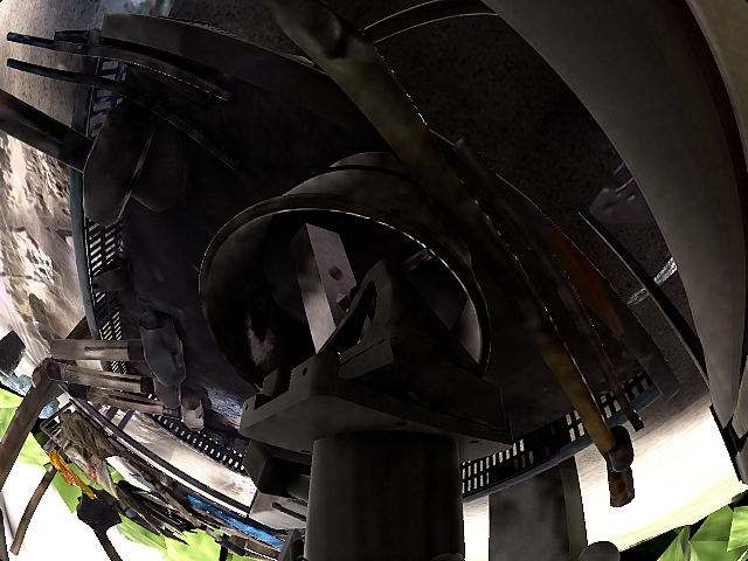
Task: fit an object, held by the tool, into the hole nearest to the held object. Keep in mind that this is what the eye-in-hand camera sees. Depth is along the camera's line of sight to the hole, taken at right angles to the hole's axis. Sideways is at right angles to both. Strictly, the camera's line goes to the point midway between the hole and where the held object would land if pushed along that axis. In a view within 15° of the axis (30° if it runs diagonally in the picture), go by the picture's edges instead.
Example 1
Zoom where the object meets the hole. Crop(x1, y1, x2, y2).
crop(300, 240, 420, 360)
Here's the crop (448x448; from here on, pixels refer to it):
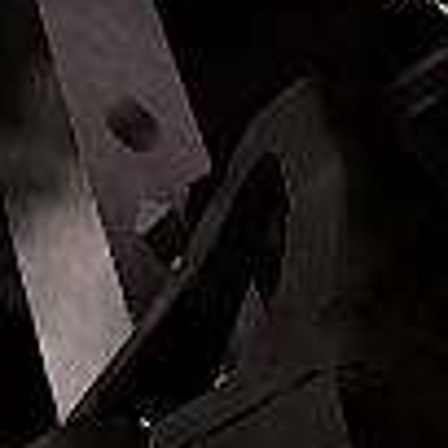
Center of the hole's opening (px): [168, 235]
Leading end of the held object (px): [210, 213]
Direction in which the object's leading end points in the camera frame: [-0.63, 0.39, 0.67]
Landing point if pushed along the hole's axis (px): [193, 228]
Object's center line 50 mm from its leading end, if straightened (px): [425, 27]

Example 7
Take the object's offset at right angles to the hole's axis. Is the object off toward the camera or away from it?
away

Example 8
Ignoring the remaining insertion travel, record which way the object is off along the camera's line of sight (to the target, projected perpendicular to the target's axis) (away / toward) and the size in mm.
Away, 6.3 mm

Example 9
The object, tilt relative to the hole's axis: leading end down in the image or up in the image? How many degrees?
Up, 6.6°

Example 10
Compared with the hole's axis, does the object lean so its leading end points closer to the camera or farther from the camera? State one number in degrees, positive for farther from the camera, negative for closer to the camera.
12.2

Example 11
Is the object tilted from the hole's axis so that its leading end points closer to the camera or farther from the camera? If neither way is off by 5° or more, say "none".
Farther
